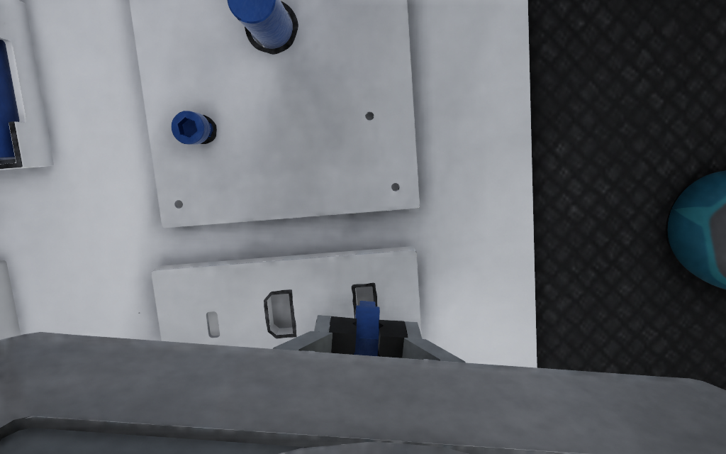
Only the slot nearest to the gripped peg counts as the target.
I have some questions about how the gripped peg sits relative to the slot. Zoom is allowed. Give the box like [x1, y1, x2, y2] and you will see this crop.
[310, 250, 430, 370]
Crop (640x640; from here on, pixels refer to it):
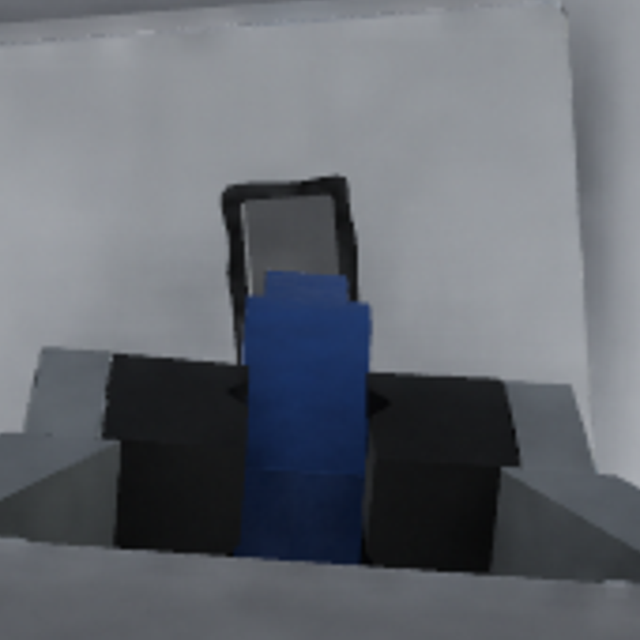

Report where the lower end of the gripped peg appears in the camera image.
[298, 384]

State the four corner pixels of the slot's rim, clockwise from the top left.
[240, 201], [334, 194], [350, 423], [258, 429]

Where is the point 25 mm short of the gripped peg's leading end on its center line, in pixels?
[298, 535]

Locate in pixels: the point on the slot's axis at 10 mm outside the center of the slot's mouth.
[296, 354]

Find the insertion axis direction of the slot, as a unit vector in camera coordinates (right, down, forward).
[0.00, -0.16, 0.99]

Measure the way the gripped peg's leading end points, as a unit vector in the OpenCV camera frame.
[0.01, -0.22, 0.98]

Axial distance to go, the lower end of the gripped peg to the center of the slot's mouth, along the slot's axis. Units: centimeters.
1.21 cm

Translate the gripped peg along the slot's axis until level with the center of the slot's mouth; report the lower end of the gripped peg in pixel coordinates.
[296, 332]

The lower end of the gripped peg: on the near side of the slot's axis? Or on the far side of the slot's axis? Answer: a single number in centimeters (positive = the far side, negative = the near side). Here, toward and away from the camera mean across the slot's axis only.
0.16

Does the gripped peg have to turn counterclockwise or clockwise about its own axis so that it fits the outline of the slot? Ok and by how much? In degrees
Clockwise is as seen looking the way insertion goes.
counterclockwise, 8°

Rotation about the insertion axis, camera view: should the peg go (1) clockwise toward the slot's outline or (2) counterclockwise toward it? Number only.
2

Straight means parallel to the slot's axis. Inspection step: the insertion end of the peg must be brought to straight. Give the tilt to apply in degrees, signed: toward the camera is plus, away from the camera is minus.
-3°

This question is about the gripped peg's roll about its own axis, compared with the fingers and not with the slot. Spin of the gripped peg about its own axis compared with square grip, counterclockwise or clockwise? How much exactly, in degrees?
counterclockwise, 1°

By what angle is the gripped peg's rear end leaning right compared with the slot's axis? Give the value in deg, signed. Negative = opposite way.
-1
